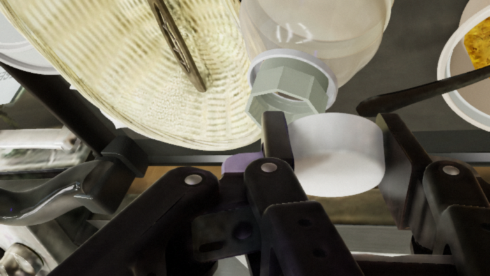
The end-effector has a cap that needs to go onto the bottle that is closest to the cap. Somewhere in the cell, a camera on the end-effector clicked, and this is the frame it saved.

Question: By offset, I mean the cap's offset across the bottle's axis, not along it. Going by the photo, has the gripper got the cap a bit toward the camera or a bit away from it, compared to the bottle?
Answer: A bit toward the camera, 6 mm.
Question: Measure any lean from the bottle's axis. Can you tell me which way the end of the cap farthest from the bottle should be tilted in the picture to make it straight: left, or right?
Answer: Left
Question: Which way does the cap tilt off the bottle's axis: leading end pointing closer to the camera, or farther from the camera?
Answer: Closer
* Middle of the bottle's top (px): (283, 115)
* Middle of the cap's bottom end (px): (330, 139)
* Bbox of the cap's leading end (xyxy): [279, 112, 383, 162]
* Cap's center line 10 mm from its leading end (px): (331, 166)
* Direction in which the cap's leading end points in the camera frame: [0.06, -0.87, 0.48]
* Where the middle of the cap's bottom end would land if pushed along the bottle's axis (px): (334, 117)
